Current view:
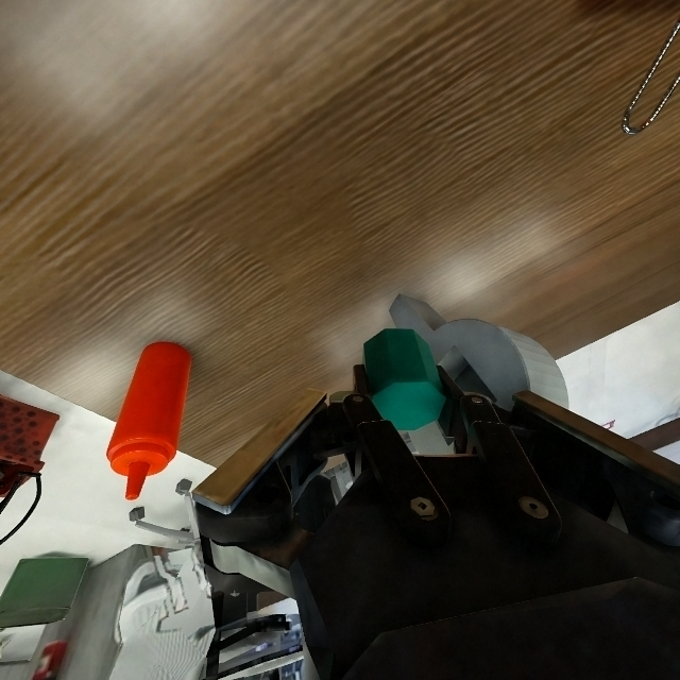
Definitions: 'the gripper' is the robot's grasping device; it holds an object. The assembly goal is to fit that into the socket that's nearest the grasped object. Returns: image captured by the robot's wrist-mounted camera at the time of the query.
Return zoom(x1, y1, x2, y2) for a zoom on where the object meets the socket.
zoom(320, 260, 580, 520)
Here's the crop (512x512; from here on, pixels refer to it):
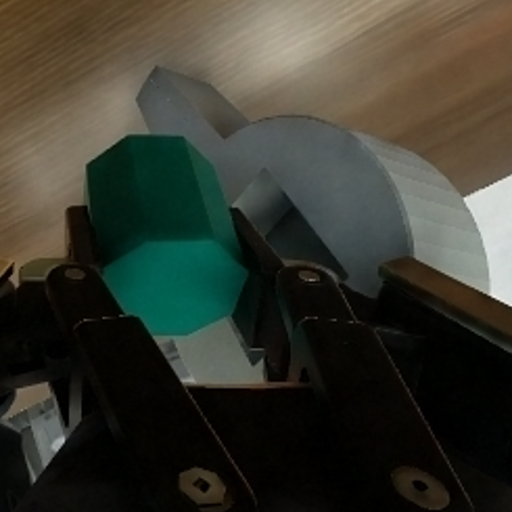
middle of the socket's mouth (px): (258, 263)
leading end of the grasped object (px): (195, 265)
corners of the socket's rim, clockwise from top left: (264, 165), (349, 276), (252, 367), (192, 253)
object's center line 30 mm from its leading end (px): (130, 211)
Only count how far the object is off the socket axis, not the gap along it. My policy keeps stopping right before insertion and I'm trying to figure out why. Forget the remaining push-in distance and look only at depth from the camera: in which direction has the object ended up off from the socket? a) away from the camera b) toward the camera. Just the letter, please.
a
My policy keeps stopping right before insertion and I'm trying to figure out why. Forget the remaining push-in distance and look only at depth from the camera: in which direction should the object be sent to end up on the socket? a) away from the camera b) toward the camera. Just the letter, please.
b
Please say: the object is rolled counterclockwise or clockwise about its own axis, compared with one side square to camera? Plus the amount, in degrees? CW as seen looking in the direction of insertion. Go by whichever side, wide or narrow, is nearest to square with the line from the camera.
clockwise, 28 deg
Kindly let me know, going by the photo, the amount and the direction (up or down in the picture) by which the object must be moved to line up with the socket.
Up, 3.8 mm
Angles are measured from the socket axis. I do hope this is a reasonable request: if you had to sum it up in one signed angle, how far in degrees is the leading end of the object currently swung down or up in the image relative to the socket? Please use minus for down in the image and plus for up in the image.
-22°
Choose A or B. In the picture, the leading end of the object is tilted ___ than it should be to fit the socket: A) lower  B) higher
A
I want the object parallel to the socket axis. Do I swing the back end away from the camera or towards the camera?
away
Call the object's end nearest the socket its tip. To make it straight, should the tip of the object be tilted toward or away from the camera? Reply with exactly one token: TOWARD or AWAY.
TOWARD
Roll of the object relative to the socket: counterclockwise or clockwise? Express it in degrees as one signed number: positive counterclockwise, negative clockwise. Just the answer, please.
-7
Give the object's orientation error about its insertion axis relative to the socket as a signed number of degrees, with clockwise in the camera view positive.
7°
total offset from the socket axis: 5.8 mm
